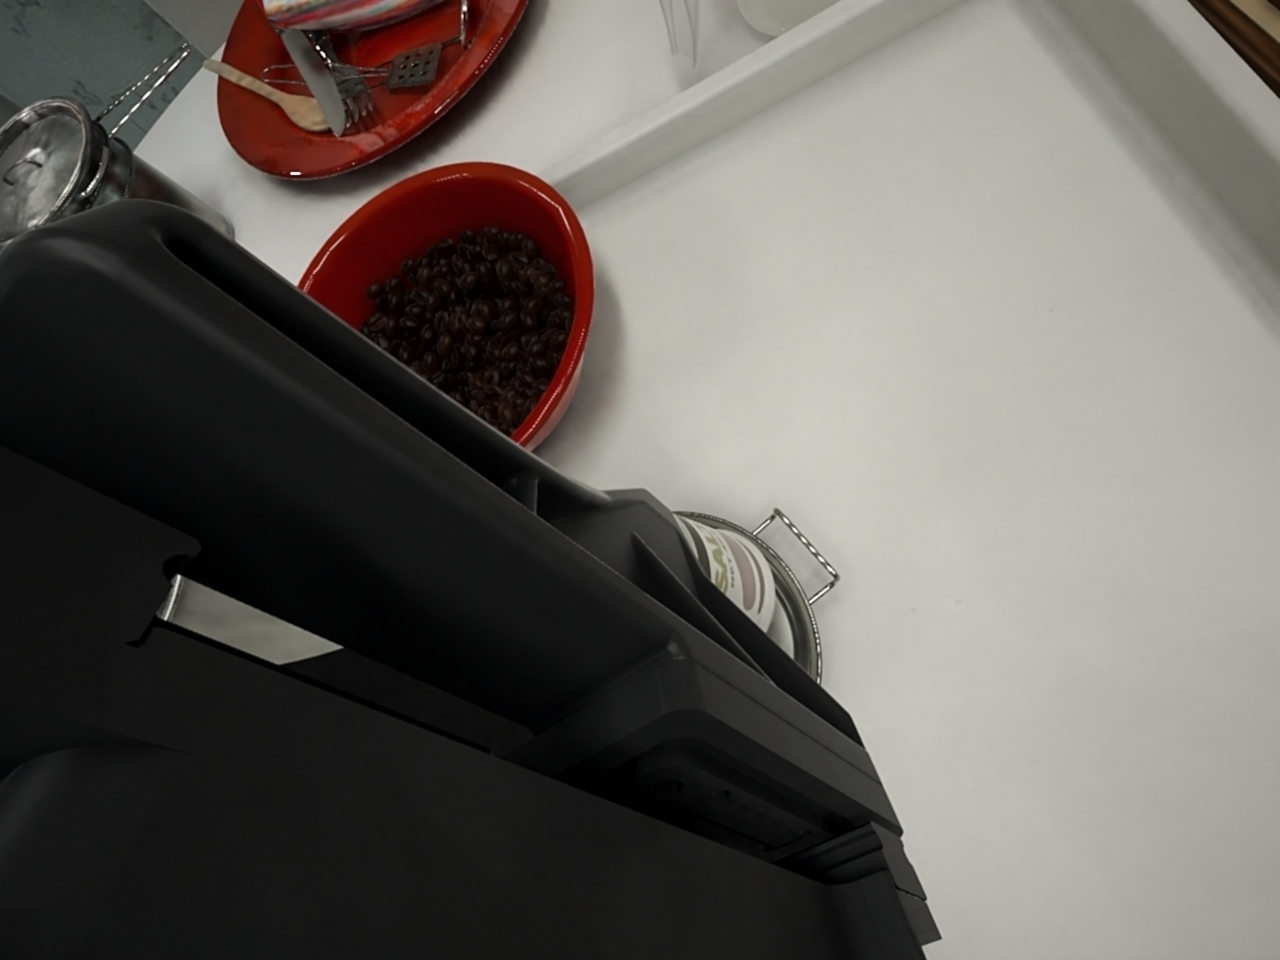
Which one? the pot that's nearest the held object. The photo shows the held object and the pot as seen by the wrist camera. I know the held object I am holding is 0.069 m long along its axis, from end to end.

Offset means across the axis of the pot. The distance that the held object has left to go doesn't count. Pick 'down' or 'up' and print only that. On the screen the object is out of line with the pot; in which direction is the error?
up
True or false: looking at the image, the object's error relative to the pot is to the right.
True
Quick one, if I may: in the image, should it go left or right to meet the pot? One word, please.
left
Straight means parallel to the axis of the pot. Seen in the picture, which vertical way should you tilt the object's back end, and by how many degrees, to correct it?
Down, 6°
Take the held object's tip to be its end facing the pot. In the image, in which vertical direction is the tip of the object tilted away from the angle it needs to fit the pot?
Down
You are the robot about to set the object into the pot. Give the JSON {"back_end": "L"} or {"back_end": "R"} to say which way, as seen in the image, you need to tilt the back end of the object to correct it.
{"back_end": "R"}
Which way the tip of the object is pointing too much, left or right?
It points too much to the right.
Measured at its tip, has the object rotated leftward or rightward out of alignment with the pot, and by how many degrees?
Rightward, 15°
